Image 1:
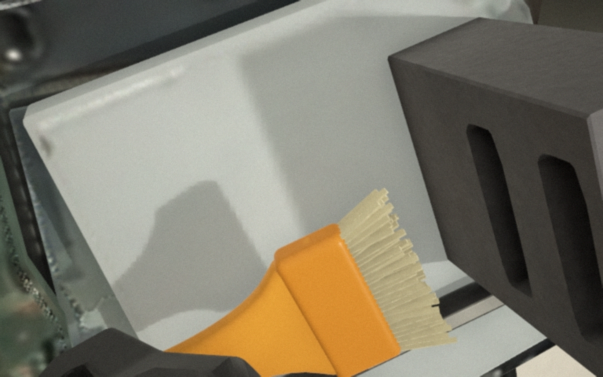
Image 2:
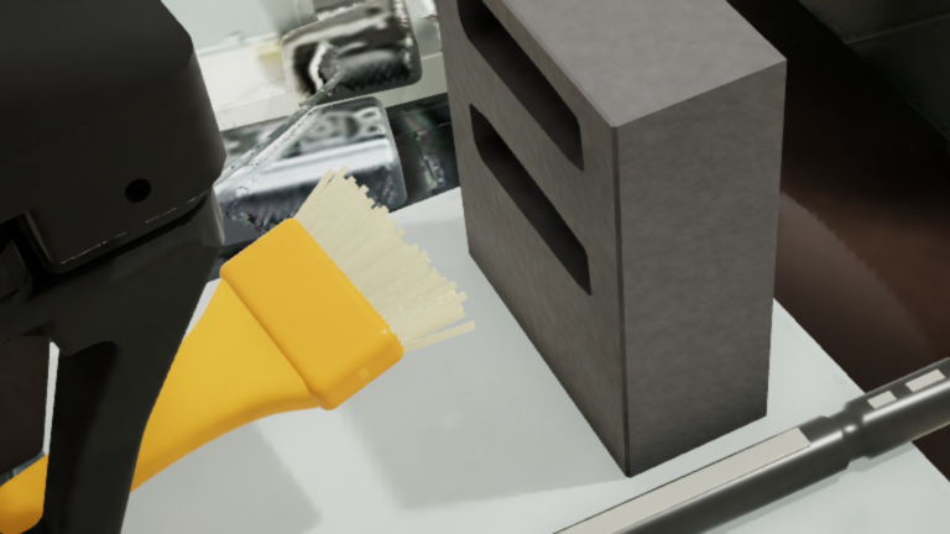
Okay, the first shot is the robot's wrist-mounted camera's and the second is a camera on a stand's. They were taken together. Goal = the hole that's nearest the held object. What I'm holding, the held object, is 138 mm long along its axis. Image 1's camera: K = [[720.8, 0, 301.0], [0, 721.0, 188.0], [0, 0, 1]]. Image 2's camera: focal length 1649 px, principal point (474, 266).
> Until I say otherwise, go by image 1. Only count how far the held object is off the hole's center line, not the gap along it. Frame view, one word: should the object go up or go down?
up

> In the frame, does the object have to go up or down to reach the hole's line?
It has to go up in the frame.

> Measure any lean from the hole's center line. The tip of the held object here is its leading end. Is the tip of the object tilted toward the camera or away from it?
toward

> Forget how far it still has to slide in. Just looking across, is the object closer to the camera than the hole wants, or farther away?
closer

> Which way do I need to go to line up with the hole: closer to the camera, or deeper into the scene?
Deeper into the scene.
